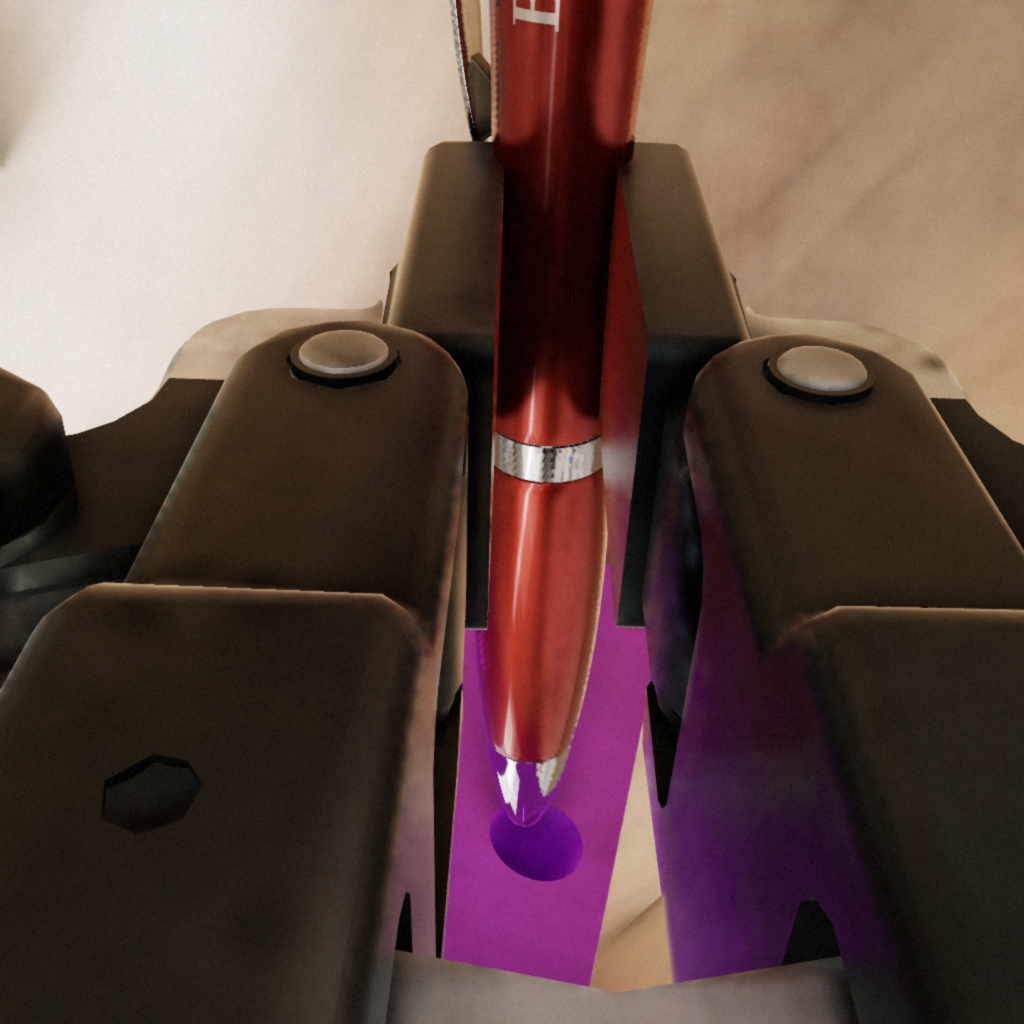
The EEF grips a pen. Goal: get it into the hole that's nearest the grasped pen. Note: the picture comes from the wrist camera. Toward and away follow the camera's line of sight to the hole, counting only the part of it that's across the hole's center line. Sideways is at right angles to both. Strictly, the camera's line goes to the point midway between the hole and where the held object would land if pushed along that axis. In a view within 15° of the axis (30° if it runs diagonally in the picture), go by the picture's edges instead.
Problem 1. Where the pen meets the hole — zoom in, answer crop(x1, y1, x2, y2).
crop(330, 530, 810, 1010)
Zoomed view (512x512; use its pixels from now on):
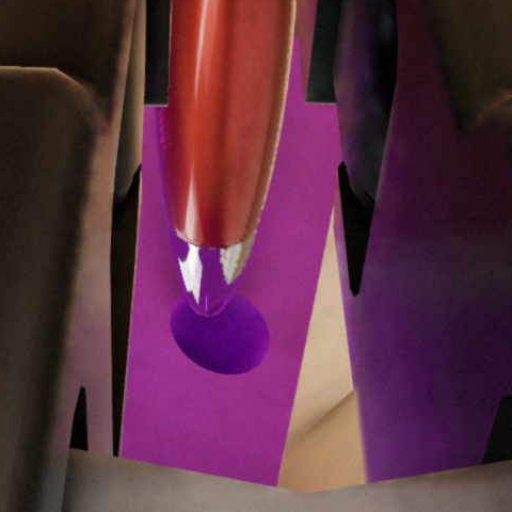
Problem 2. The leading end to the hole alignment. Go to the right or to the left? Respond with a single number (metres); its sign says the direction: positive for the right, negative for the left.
0.0025
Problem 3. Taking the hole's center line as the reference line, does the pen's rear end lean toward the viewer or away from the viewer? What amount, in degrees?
toward, 5.2 degrees
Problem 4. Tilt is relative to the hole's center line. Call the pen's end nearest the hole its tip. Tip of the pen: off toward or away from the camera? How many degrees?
Away, 5.2°
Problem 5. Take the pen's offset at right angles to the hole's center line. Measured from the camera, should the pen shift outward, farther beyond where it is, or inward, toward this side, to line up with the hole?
Outward
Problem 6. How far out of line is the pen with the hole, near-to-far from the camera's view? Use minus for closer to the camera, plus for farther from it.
-3.8 mm
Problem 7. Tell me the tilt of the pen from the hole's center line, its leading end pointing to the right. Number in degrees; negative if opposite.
13.1
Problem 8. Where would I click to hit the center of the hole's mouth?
(220, 329)
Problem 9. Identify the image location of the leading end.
(207, 304)
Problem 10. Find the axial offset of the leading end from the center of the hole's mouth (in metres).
0.0070 m
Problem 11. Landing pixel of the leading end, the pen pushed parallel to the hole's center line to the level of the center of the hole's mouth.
(189, 342)
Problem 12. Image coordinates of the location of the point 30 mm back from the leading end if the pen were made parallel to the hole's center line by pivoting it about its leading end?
(294, 116)
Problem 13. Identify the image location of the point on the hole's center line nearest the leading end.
(238, 292)
